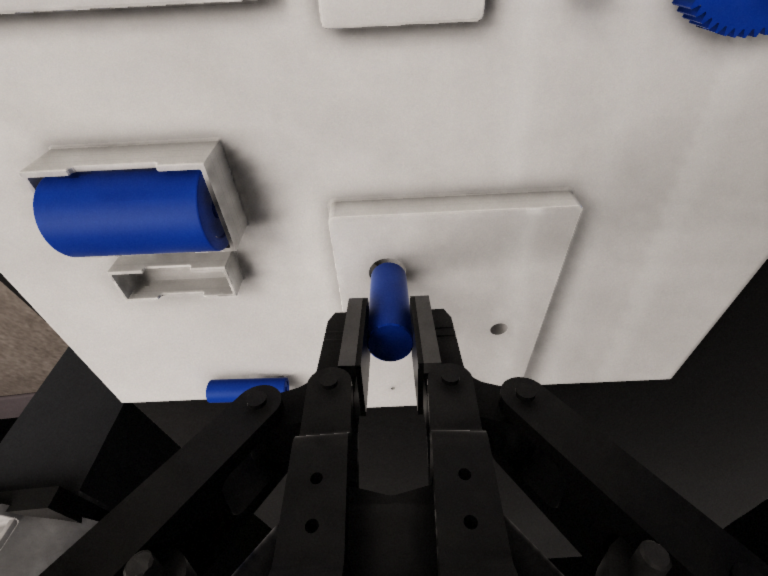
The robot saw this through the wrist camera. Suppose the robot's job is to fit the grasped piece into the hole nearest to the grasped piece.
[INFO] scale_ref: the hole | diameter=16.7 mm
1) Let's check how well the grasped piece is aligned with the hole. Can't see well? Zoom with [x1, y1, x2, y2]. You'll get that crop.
[280, 200, 500, 420]
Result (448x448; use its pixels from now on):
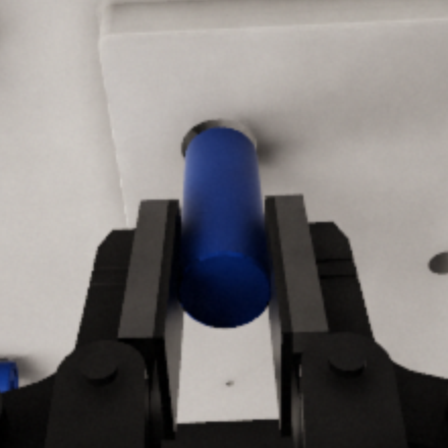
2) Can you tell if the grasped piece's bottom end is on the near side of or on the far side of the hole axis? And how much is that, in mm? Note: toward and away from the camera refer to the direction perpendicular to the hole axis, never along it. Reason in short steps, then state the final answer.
Leading end at [221, 159], hole at [219, 148]
Gap along the axis ≈ 5.3 mm
Pushed straight in, it lands at [220, 143]
Its miss has a component of 5.1 px to the near side
Scale that way ≈ 3.35 px/mm
Offset = 5.1 / 3.35 = 1.5 mm
Final answer: Near side, 1.5 mm
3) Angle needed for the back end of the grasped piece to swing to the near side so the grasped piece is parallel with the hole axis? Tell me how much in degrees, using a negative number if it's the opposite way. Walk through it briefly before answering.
If it were straight, the grasped piece would be seen about 42° from end-on
It's seen about 27° from end-on
Its back end leans 42 - 27 = 15° to the near side, so its leading end points to the far side
Final answer: -15
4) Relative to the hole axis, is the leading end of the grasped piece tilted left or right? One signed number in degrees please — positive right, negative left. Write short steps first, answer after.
Leading end at [221, 159]
30 mm back along its center line: [223, 231]
If it were straight, that would be at [226, 261]
The difference has a component of 1.8 px left
At about 5.24 px/mm, that's 1.8 / 5.24 = 0.3 mm
Its back end leans asin(0.3 / 30) = 1° that way, so its leading end points right
Final answer: 1
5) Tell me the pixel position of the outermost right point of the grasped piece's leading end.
[257, 157]
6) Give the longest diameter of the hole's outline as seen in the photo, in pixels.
74 px
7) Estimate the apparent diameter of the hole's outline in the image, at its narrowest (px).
56 px
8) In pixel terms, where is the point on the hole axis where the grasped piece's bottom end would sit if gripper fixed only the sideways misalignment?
[219, 164]
